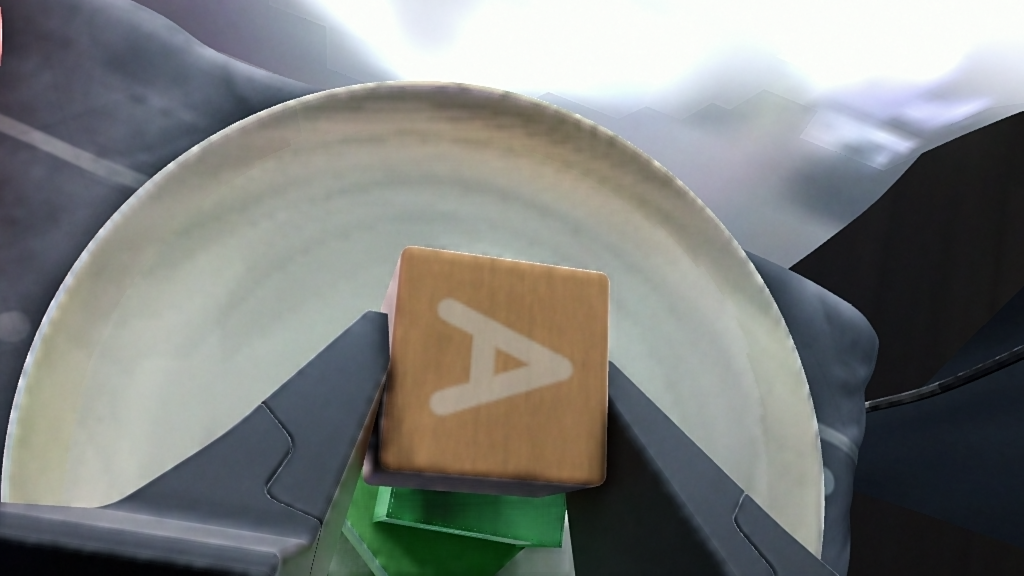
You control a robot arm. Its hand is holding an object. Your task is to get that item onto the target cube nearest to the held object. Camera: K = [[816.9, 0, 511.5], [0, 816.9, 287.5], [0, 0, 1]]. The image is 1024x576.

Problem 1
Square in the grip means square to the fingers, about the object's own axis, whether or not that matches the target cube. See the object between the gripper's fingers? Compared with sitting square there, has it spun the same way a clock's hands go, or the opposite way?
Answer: It has spun the opposite way to a clock's hands, by 5°.
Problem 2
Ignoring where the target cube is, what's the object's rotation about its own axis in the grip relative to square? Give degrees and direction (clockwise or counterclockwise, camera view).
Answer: 5° counterclockwise
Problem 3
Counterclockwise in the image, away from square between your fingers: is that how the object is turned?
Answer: Yes
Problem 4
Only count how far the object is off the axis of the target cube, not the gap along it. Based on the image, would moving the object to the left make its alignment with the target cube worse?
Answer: Yes
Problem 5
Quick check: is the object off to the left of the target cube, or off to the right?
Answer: It's off to the left.
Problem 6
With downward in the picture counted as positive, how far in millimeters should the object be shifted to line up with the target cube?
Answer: +5.3 mm
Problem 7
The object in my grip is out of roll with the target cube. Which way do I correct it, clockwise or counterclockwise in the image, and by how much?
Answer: Clockwise, by 6°.
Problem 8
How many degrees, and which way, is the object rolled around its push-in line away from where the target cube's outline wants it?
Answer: 6° counterclockwise.
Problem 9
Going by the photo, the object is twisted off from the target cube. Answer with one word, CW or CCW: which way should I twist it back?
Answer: CW
